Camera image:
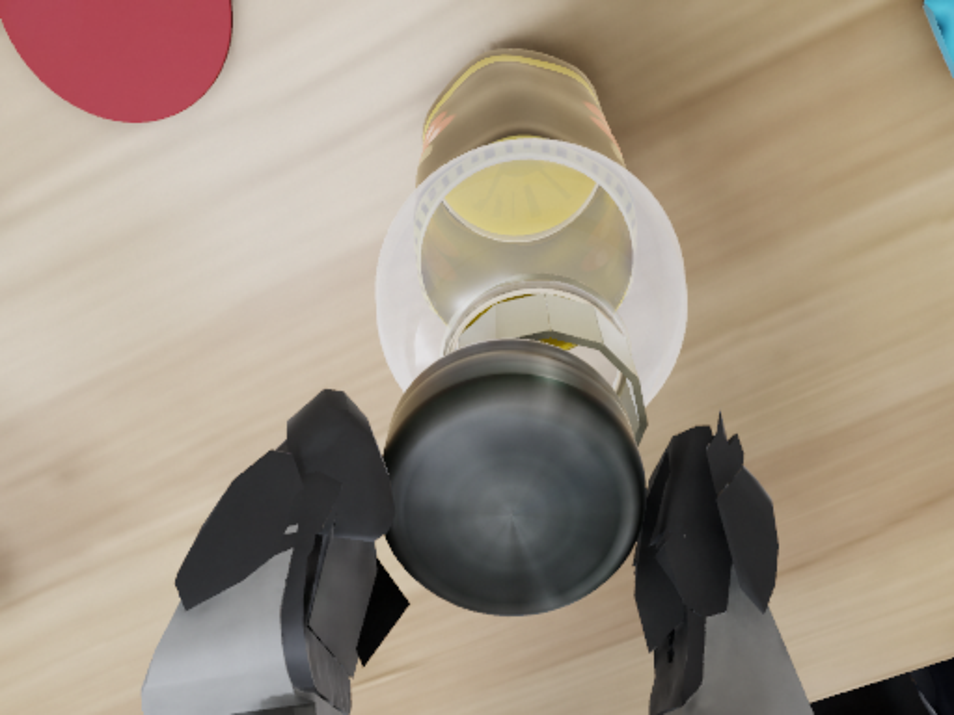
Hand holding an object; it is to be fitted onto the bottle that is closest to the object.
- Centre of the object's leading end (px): (509, 452)
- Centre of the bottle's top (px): (544, 422)
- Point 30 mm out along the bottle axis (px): (556, 533)
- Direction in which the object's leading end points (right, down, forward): [0.02, -0.36, 0.93]
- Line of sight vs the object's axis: 28°
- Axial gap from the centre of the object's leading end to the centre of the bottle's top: 6 mm
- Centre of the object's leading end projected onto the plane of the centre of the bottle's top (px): (508, 433)
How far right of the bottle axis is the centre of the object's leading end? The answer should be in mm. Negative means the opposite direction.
-6
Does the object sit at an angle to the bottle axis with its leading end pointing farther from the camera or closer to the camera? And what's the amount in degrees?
6° farther
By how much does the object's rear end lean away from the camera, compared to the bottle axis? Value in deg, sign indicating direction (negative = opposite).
-6
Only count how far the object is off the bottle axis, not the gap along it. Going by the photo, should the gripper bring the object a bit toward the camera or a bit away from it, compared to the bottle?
A bit toward the camera, 2 mm.
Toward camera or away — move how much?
2 mm toward the camera.
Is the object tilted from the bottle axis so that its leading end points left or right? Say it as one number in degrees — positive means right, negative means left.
0
